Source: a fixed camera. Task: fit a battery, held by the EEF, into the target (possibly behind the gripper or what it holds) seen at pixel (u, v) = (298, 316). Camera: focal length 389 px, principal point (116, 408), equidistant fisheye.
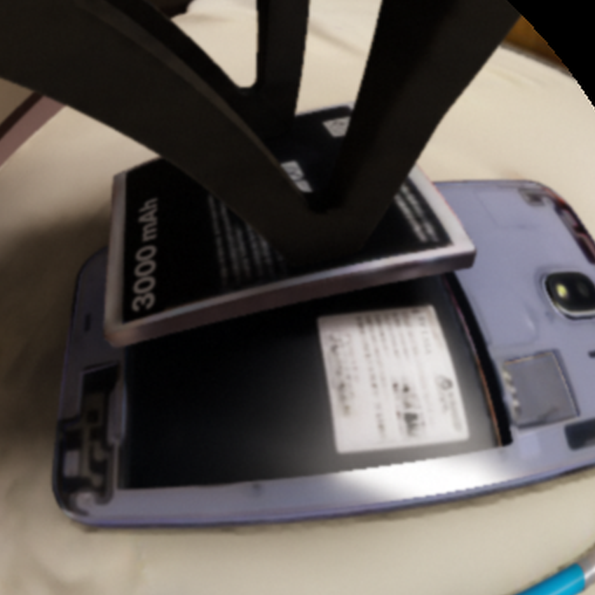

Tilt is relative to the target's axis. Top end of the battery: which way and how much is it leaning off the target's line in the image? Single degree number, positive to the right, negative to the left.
-3.6°
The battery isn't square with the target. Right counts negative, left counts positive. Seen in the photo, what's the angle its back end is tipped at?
3.6°
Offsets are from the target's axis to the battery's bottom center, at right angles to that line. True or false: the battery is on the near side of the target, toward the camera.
False
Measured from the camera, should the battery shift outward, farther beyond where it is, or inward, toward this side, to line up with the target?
Inward
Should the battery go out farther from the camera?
No
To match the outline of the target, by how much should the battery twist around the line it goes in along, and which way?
Clockwise, 1.6°.
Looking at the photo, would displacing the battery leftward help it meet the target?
No
